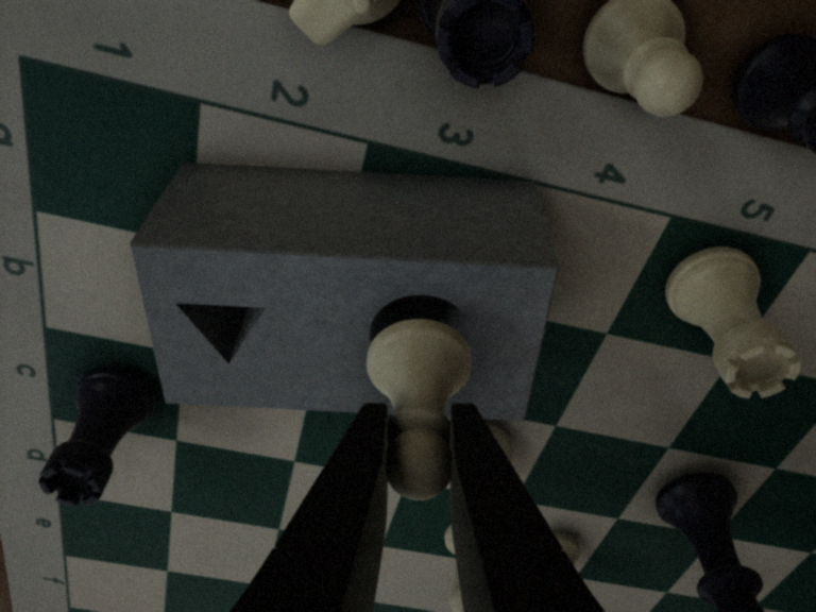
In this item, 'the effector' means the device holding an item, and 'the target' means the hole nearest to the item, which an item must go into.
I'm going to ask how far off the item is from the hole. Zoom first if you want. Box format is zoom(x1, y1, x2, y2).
zoom(280, 200, 620, 540)
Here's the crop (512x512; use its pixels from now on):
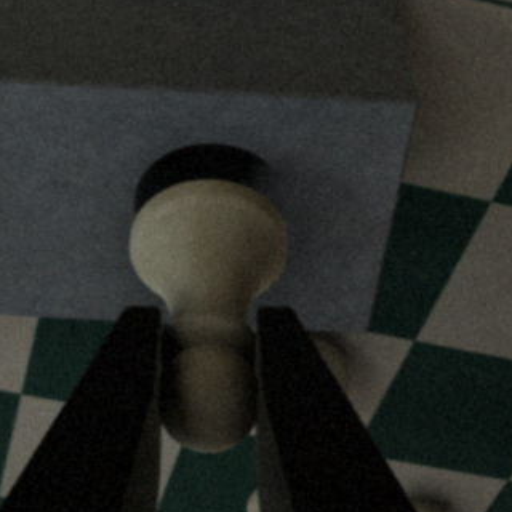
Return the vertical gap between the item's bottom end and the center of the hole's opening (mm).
9.4 mm
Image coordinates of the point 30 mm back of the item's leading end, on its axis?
[208, 422]
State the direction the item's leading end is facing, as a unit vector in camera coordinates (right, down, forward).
[0.01, -0.62, 0.78]
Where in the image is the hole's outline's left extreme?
[134, 204]
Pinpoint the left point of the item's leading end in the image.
[131, 235]
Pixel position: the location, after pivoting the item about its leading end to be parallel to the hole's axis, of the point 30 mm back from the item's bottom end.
[207, 417]
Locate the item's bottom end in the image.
[208, 235]
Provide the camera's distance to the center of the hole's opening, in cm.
14.4 cm
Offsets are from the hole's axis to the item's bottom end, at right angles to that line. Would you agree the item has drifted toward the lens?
Yes
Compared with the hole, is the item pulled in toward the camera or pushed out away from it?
Pulled in
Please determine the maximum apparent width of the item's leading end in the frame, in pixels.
155 px
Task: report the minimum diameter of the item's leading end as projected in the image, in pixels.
114 px
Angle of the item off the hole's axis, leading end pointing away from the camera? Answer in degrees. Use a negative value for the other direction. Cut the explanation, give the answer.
-1.6
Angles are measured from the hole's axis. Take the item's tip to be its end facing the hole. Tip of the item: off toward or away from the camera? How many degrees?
Toward, 1.6°
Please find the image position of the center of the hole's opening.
[210, 205]
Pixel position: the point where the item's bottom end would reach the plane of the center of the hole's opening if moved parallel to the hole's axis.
[208, 191]
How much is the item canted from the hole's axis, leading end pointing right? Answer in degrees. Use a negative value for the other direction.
-0.2
